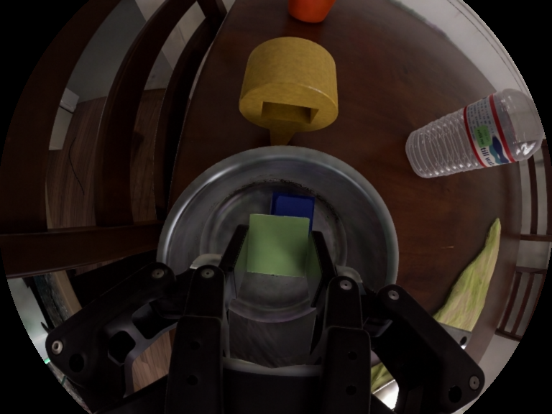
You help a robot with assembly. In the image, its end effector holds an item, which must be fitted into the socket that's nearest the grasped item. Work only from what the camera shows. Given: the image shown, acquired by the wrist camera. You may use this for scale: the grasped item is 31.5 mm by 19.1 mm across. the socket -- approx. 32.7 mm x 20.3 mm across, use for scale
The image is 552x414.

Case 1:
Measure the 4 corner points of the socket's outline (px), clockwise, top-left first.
(261, 101), (319, 109), (310, 123), (260, 117)

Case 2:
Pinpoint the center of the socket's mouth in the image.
(288, 113)

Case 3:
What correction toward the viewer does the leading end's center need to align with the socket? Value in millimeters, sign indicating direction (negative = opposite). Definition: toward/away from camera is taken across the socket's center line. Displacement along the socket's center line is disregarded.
+5

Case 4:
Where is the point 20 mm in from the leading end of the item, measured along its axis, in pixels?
(278, 250)

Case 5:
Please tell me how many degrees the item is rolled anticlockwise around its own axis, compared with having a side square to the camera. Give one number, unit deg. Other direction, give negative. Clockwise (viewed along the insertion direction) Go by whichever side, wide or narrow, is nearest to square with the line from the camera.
+5

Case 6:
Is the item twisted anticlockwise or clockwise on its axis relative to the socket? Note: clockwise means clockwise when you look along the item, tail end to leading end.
Anticlockwise

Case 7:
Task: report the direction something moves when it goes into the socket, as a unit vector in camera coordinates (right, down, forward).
[0.09, -1.00, 0.02]

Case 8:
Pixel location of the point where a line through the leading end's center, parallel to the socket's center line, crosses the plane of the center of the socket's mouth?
(288, 116)

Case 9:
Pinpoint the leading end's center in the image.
(280, 216)

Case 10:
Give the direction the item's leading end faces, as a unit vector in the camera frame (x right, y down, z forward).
[0.07, -1.00, 0.03]

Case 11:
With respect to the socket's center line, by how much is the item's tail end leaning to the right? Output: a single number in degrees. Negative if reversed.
+1
